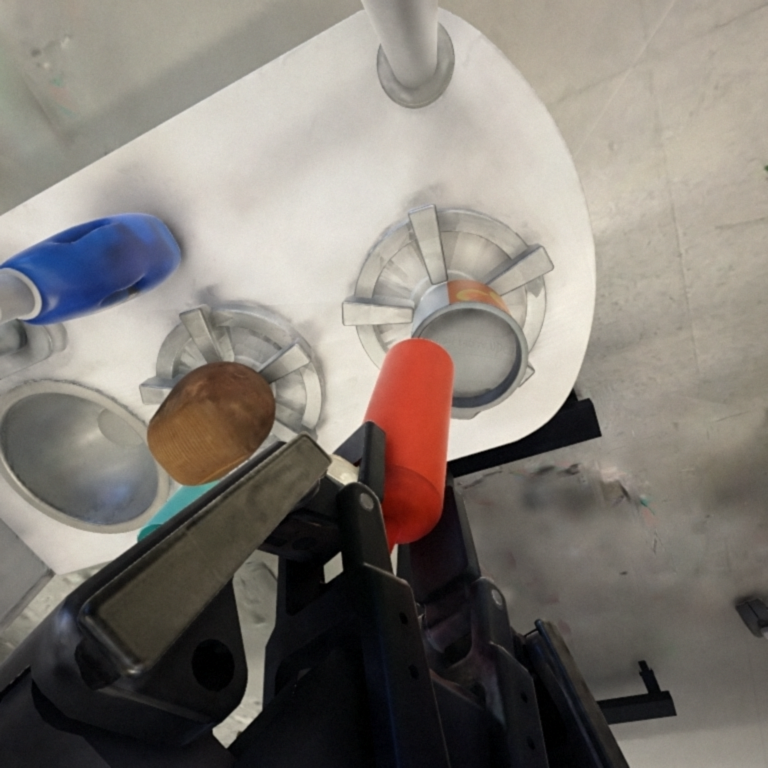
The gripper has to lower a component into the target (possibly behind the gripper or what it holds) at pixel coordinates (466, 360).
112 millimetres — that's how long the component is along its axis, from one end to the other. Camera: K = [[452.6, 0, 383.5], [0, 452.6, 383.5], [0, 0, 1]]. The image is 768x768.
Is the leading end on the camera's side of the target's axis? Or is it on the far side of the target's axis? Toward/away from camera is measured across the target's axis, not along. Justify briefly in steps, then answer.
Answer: Leading end at (418, 367), target at (466, 360)
Gap along the axis ≈ 31.1 mm
Pushed straight in, it lands at (419, 344)
Its miss has a component of 20.9 px towards the camera
Scale that way ≈ 1.7 px/mm
Offset = 20.9 / 1.7 = 12.3 mm
Answer: Camera's side
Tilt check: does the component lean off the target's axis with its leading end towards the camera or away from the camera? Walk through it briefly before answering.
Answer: Leading end at (418, 367)
50 mm back along its center line: (404, 436)
If it were straight, that would be at (417, 421)
The difference has a component of 14.9 px away from the camera
At about 2.22 px/mm, that's 14.9 / 2.22 = 6.7 mm
Its back end leans asin(6.7 / 50) = 8° that way, so its leading end points towards the camera
Answer: Towards
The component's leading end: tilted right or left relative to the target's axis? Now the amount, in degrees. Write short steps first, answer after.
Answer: Leading end at (418, 367)
50 mm back along its center line: (404, 436)
If it were straight, that would be at (417, 421)
The difference has a component of 15.5 px left
At about 2.57 px/mm, that's 15.5 / 2.57 = 6.0 mm
Its back end leans asin(6.0 / 50) = 7° that way, so its leading end points right
Answer: Right, 7°
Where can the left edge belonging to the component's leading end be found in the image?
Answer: (384, 369)
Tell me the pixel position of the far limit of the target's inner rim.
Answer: (470, 407)
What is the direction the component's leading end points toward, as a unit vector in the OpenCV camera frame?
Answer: [0.18, -0.56, 0.81]
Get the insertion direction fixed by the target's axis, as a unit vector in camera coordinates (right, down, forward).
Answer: [0.08, -0.44, 0.89]
